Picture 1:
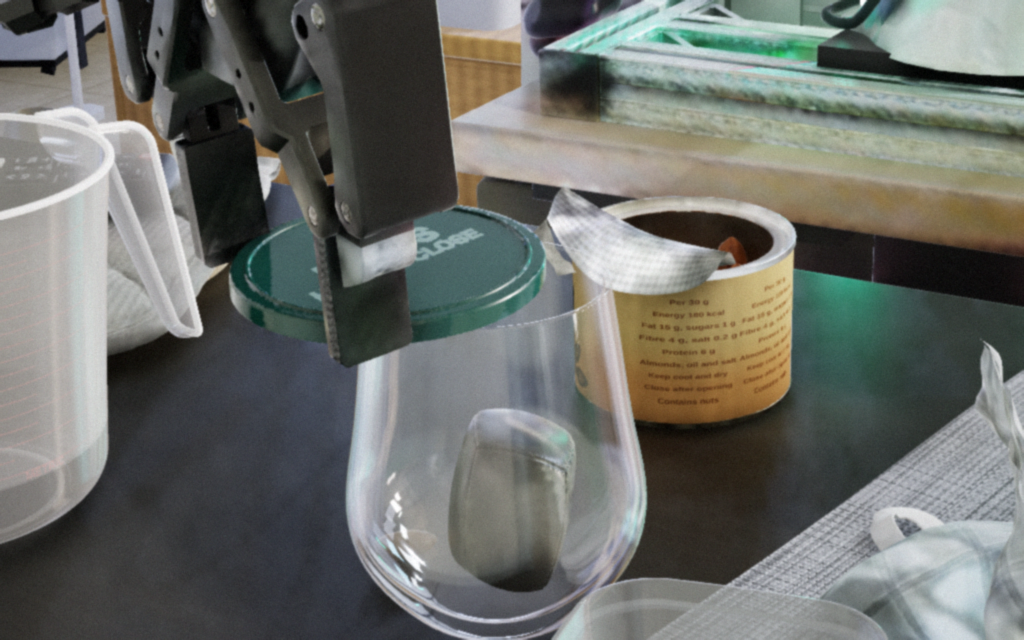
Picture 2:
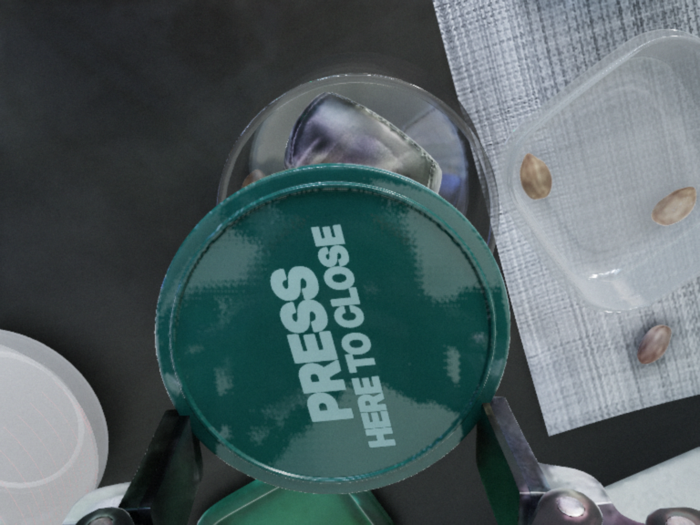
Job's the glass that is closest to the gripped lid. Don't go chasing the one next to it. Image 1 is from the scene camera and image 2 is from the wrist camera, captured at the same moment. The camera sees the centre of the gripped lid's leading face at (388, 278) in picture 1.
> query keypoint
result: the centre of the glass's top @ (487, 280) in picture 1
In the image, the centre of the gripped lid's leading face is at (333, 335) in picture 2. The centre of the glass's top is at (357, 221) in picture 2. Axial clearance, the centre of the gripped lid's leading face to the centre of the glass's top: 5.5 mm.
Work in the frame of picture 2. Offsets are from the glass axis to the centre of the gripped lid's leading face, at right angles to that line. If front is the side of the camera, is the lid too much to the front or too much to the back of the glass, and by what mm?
Too much to the back, 29.0 mm.
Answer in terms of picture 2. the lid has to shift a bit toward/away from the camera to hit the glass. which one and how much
toward, 29.0 mm
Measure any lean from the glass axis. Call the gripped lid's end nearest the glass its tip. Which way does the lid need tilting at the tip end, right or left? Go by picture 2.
Right
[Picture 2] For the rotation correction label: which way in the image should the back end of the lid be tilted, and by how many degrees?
Left, 2°
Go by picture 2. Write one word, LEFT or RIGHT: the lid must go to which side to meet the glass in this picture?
RIGHT
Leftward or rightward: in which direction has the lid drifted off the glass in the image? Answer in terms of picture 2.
Leftward
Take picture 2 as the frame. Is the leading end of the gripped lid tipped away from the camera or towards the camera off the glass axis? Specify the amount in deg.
1° towards
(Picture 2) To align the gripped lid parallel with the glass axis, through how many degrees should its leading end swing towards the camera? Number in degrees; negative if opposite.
-1
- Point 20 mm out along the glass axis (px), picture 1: (484, 214)
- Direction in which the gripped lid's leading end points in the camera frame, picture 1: [0.04, 0.91, 0.42]
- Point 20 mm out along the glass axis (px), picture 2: (356, 239)
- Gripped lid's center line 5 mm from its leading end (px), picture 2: (333, 343)
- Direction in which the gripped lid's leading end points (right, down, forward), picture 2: [-0.02, -0.29, 0.96]
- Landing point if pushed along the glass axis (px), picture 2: (334, 327)
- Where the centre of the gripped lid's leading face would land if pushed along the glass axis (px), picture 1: (389, 296)
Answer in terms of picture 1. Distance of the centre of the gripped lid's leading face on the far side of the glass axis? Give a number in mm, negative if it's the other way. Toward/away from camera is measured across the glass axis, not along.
-8.3
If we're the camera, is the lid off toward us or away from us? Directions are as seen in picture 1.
toward us
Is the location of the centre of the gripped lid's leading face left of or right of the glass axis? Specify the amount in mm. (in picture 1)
28.0 mm left
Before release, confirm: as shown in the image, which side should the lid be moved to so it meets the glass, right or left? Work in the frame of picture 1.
Right
